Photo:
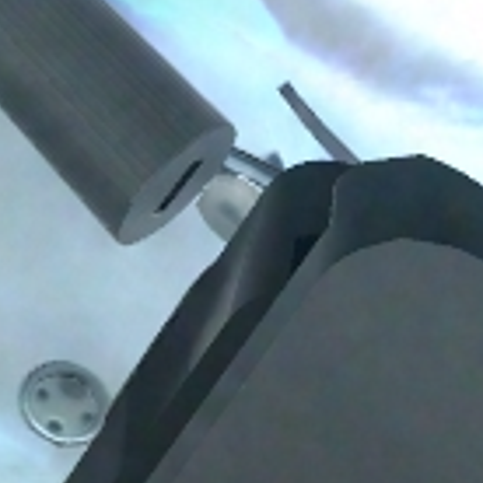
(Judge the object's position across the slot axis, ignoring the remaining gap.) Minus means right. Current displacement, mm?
-3.6 mm
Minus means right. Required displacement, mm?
3.6 mm
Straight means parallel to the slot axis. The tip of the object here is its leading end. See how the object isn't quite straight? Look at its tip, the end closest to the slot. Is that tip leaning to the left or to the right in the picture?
Left
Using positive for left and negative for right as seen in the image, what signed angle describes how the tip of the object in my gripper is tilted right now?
6°
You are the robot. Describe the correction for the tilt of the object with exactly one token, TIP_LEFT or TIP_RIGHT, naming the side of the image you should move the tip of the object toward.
TIP_RIGHT
